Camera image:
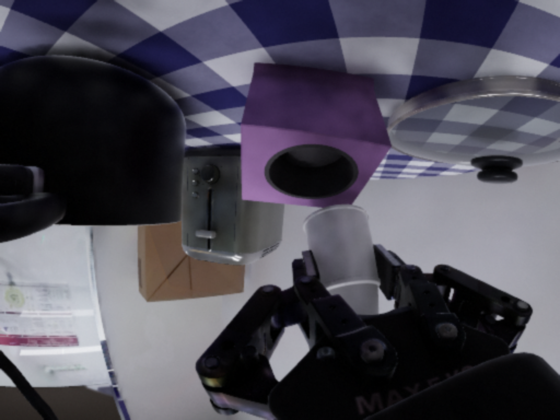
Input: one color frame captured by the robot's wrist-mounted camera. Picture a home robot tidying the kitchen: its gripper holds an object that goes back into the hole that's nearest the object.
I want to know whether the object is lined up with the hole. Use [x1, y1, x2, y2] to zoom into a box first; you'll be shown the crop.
[180, 70, 460, 350]
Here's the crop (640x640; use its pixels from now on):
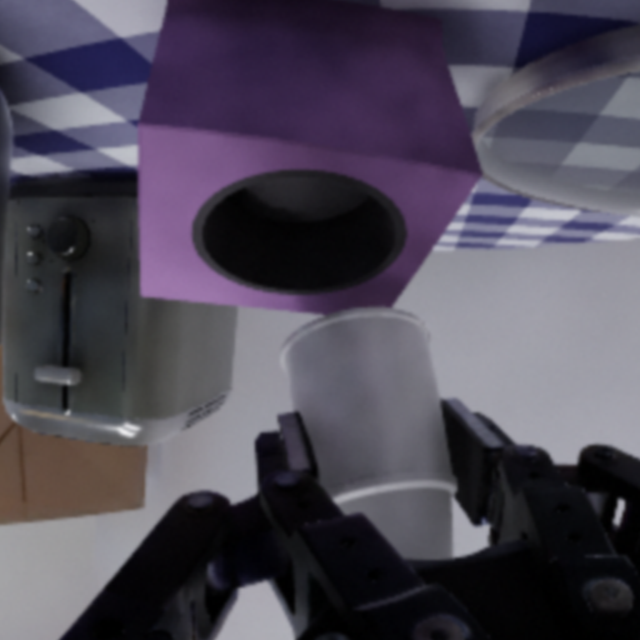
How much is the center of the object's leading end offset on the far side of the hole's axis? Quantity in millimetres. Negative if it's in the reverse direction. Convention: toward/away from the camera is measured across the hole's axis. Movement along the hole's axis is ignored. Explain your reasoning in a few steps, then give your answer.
Leading end at (355, 347), hole at (299, 240)
Gap along the axis ≈ 16.2 mm
Pushed straight in, it lands at (352, 301)
Its miss has a component of 62.6 px further from the camera
Scale that way ≈ 1.88 px/mm
Offset = 62.6 / 1.88 = 33.3 mm
So: 33.3
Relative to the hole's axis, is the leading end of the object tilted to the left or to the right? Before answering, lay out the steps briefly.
Leading end at (355, 347)
50 mm back along its center line: (383, 509)
If it were straight, that would be at (361, 513)
The difference has a component of 21.3 px to the right
At about 3.7 px/mm, that's 21.3 / 3.7 = 5.8 mm
Its rear end leans asin(5.8 / 50) = 7° that way, so its leading end points to the left
So: left
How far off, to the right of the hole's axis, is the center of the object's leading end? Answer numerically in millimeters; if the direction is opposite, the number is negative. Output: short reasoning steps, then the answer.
Leading end at (355, 347), hole at (299, 240)
Gap along the axis ≈ 16.2 mm
Pushed straight in, it lands at (352, 301)
Its miss has a component of 49.8 px to the right
Scale that way ≈ 3.43 px/mm
Offset = 49.8 / 3.43 = 14.5 mm
So: 14.5
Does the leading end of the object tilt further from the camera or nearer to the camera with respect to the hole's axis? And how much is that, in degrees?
further, 4°
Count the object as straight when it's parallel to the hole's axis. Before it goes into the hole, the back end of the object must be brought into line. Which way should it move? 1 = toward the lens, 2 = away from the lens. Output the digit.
2
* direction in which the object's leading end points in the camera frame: [-0.05, -0.83, 0.55]
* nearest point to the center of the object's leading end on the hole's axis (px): (300, 292)
